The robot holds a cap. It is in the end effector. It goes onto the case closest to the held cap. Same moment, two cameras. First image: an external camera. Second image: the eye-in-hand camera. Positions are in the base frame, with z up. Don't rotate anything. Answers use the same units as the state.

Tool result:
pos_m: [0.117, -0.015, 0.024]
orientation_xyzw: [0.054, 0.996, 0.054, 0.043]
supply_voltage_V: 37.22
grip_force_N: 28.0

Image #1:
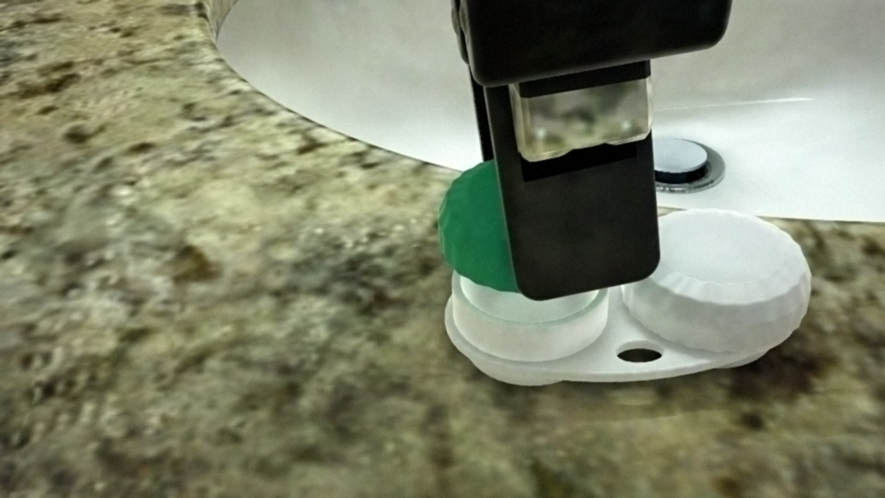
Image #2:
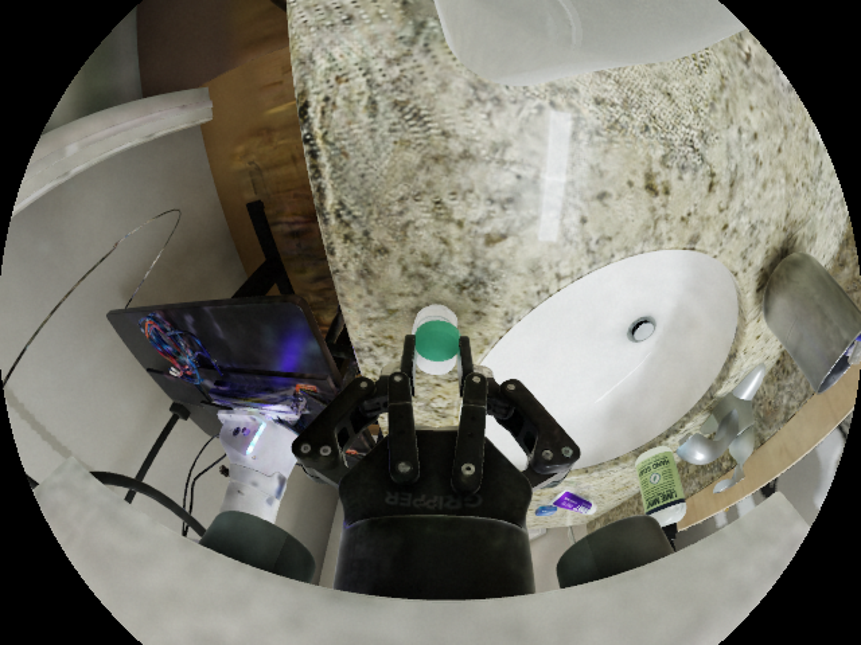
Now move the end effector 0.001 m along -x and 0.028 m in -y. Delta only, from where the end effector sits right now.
[-0.001, -0.028, 0.000]
